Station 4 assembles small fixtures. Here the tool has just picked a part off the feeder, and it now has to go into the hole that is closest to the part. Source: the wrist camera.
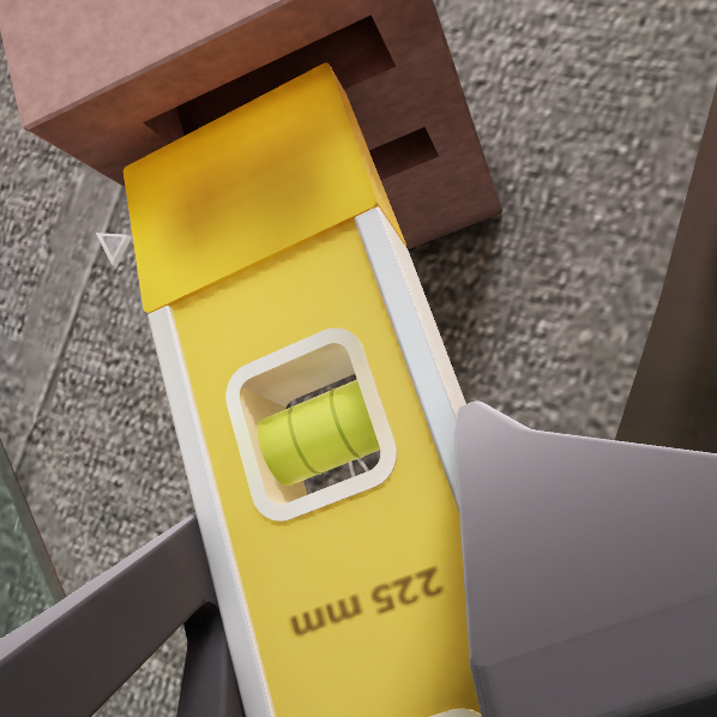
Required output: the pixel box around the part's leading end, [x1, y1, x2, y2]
[121, 59, 344, 189]
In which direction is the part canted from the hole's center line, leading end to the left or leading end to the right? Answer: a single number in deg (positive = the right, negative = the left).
-1
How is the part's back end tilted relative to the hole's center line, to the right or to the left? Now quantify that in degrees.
Right, 1°
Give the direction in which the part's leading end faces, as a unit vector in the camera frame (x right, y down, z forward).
[-0.31, -0.90, 0.31]
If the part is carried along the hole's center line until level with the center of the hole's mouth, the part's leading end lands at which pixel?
(226, 106)
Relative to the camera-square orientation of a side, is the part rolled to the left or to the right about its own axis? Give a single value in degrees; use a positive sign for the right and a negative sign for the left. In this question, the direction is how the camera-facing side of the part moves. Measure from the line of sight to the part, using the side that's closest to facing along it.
-17
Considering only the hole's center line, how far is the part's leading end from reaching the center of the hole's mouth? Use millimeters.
4.2 mm
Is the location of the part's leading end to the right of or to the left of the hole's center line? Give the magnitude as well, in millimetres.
Left, 8.0 mm
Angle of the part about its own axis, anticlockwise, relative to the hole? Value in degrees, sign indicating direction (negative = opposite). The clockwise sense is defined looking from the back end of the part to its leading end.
-1
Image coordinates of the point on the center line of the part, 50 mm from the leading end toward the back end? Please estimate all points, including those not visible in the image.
(316, 397)
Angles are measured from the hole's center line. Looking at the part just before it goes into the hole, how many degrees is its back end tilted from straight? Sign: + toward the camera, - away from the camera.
+8°
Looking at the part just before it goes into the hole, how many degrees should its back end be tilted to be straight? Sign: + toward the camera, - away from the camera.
-8°
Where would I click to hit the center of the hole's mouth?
(272, 93)
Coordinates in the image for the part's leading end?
(233, 128)
